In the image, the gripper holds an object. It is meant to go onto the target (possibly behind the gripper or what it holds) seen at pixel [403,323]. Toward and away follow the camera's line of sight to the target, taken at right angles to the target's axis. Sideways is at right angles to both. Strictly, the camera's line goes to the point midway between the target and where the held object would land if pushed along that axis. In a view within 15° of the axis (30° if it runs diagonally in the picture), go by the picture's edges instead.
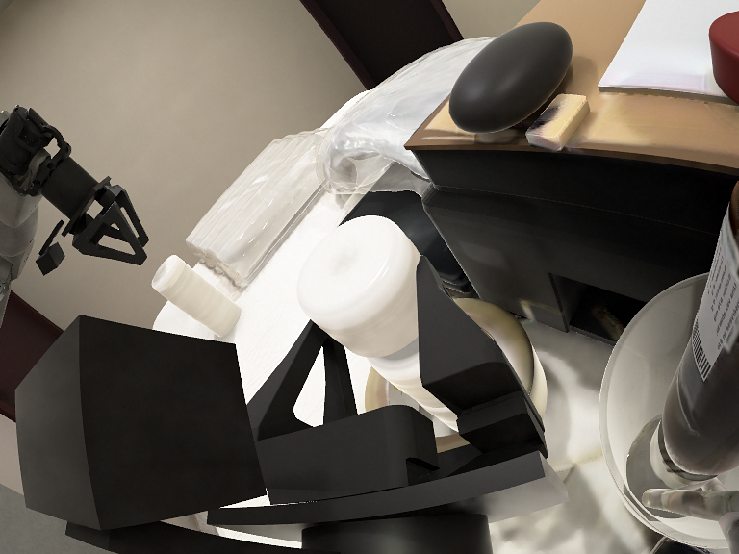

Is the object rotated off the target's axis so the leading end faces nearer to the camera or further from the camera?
further

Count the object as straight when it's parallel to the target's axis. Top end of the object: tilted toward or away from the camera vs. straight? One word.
toward

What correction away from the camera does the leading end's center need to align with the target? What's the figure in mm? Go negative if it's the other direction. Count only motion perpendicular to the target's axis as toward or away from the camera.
0.2
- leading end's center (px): (385, 304)
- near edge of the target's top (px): (430, 352)
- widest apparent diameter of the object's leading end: 116 px
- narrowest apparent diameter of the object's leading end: 81 px
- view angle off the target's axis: 44°
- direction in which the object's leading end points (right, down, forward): [0.53, 0.56, 0.64]
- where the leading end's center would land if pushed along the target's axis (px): (403, 323)
